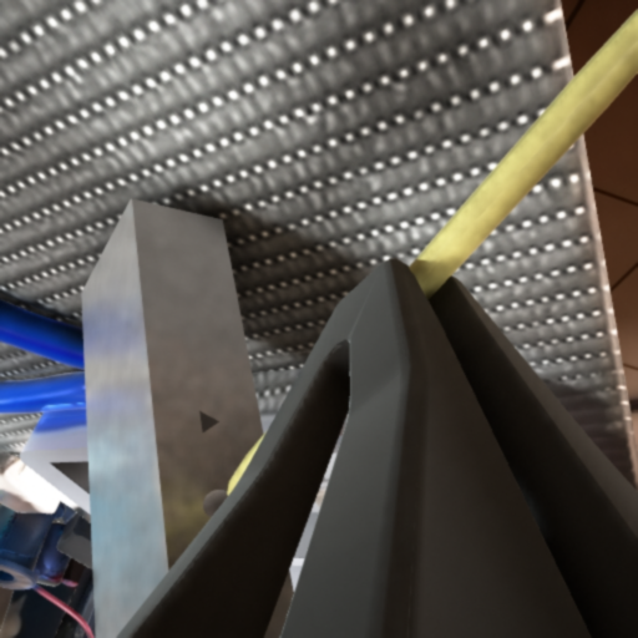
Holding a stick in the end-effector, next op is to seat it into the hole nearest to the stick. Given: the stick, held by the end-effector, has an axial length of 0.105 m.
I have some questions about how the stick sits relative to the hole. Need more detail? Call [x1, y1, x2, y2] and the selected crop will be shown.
[150, 460, 280, 590]
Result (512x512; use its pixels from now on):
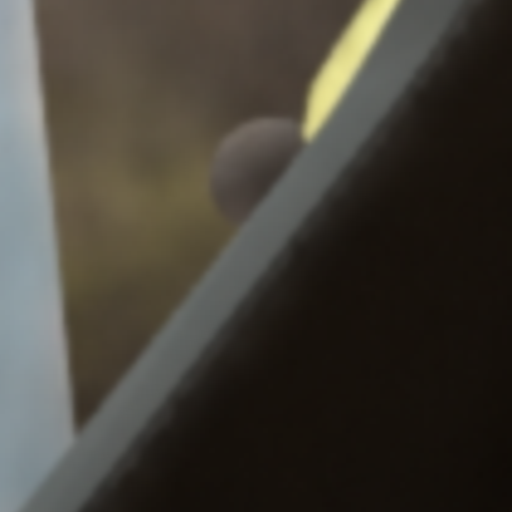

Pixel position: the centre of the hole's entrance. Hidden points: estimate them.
[273, 176]

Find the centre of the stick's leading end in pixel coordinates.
[315, 134]

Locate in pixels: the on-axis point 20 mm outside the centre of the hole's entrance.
[469, 52]

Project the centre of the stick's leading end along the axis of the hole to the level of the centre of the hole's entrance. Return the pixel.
[272, 161]

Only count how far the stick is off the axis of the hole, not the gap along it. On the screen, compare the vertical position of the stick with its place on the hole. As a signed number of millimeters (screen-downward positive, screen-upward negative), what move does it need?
+1 mm

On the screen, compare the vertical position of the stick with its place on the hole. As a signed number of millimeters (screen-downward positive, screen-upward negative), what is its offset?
-1 mm

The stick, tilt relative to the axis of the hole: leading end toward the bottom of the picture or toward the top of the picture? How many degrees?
Down, 16 deg
